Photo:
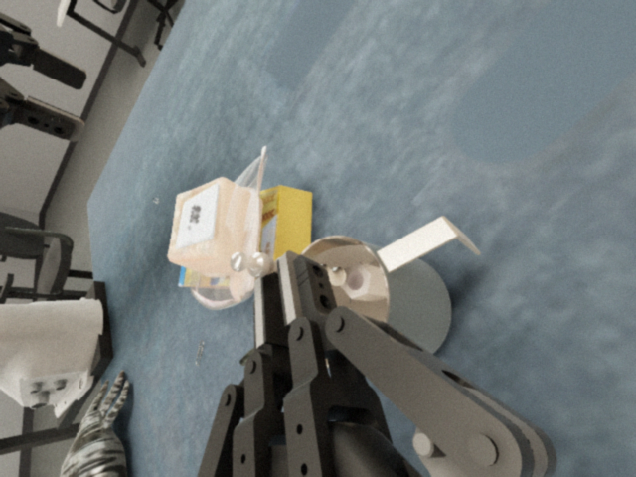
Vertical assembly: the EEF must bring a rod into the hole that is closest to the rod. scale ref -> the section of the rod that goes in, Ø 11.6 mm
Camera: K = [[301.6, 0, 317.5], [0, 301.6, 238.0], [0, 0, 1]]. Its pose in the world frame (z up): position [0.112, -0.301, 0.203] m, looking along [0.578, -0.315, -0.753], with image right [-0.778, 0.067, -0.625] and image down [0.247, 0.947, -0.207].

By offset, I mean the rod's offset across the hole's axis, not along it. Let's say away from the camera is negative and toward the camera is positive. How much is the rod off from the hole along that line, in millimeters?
-4 mm
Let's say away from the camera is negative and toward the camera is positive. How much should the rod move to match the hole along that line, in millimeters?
+4 mm
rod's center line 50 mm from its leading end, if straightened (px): [281, 265]
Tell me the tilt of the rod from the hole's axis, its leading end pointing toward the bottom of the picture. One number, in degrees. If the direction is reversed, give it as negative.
-1
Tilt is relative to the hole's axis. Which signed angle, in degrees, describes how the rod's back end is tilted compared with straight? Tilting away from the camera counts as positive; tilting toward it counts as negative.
-2°
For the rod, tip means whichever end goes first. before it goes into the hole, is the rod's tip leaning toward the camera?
no
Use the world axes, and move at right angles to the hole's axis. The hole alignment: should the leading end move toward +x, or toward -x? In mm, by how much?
-x, 4 mm
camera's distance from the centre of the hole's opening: 19.9 cm
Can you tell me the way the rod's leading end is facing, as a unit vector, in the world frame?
[0.02, -0.03, -1.00]
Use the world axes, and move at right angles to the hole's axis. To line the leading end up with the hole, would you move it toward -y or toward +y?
+y
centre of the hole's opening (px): [355, 280]
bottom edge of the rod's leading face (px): [337, 286]
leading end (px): [338, 276]
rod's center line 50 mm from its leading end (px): [283, 268]
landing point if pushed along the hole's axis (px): [350, 279]
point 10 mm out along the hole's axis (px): [346, 279]
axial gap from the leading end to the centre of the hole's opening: 13 mm
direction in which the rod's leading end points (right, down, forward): [0.61, 0.18, 0.77]
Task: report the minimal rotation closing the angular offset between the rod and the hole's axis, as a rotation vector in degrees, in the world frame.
[2, 1, 0]
